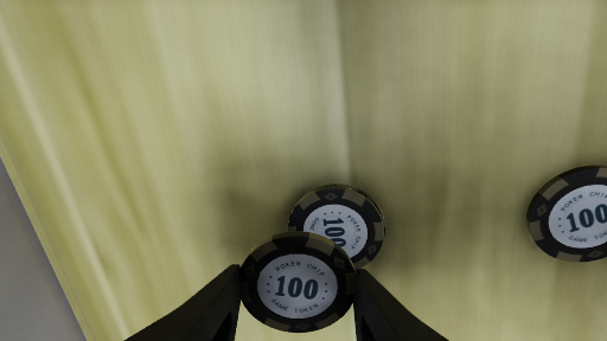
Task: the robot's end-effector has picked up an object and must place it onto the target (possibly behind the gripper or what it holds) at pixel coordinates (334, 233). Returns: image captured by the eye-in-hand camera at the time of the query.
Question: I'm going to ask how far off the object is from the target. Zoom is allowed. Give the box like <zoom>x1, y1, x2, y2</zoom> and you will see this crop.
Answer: <zoom>220, 51, 510, 341</zoom>
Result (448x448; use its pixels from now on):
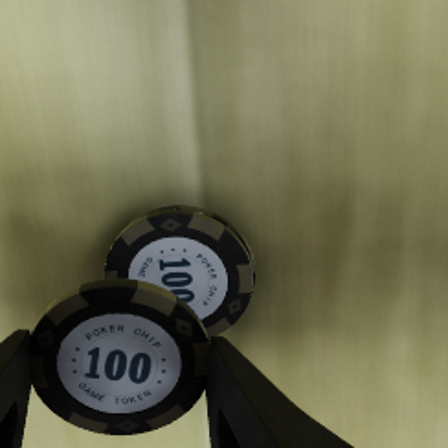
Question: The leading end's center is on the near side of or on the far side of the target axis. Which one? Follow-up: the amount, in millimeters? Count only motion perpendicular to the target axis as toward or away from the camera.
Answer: 4.0 mm to the far side
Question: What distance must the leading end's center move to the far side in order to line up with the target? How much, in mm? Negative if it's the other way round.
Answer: -4.0
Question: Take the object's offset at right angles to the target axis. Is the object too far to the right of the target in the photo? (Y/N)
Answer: N
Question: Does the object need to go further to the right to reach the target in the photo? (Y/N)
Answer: Y
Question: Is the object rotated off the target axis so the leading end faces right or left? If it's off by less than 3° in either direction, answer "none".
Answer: left
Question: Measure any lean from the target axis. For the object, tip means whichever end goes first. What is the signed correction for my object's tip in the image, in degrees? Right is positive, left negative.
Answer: 7°
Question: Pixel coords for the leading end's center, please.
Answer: [119, 355]
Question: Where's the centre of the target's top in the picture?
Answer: [177, 282]
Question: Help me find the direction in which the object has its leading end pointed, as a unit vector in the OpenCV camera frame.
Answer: [0.01, -0.35, 0.94]
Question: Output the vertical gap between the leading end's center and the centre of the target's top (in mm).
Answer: 28.4
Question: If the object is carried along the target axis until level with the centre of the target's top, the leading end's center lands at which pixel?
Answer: [135, 287]
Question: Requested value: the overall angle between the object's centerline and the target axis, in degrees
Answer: 7
